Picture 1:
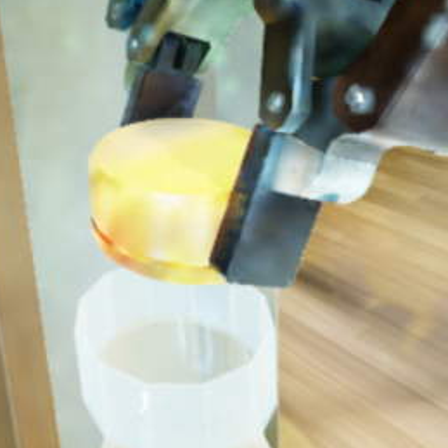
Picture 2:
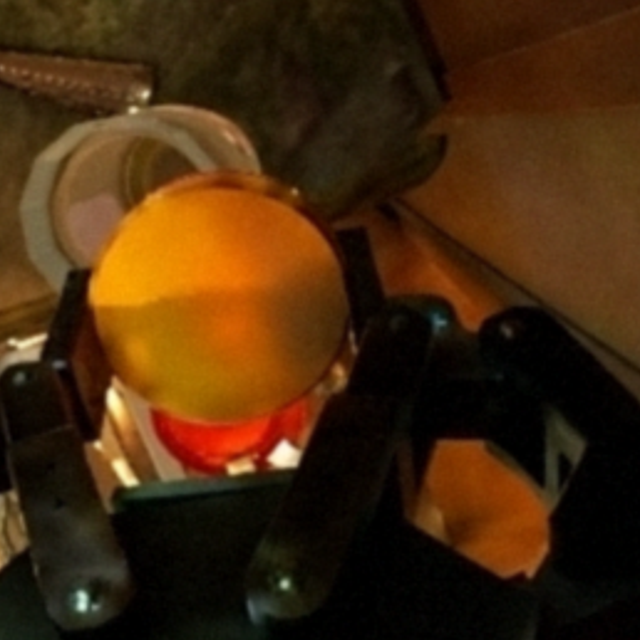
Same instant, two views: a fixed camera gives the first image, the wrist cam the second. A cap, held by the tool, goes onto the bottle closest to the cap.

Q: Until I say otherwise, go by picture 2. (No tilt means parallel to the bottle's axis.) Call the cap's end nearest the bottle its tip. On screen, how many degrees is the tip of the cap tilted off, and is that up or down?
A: 2°, up
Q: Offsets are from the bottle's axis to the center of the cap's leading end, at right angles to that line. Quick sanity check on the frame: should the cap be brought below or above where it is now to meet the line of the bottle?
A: Above
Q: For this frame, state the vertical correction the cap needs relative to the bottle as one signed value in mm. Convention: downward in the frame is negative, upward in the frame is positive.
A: +14.2 mm
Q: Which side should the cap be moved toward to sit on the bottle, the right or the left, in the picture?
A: left
